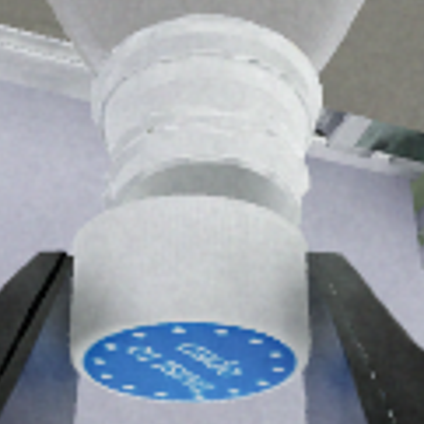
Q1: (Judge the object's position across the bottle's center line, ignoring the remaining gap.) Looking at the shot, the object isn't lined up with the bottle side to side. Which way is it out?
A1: Left

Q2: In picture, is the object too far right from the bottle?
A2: No

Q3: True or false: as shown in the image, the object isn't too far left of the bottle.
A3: False

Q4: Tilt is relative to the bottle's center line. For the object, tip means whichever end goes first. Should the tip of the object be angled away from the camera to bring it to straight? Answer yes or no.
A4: yes

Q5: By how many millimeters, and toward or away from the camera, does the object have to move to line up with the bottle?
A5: 3 mm toward the camera.
